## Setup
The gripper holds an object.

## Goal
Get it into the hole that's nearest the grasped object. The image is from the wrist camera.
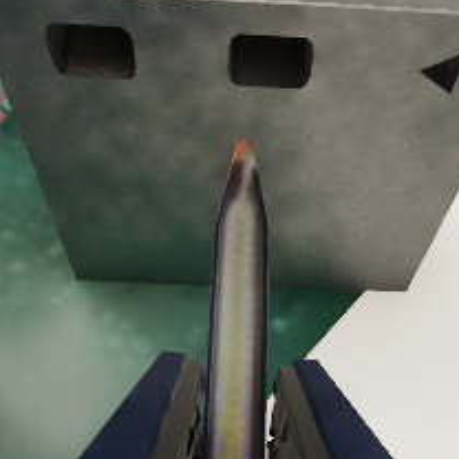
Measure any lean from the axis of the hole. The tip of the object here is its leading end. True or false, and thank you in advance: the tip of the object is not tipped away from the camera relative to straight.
True
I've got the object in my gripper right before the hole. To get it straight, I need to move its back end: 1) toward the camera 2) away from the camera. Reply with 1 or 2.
1
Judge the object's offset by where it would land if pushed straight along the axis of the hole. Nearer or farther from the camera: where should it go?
nearer
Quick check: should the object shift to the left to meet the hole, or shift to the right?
It should shift to the right.
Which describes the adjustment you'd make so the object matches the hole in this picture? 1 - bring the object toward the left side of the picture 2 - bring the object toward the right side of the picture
2
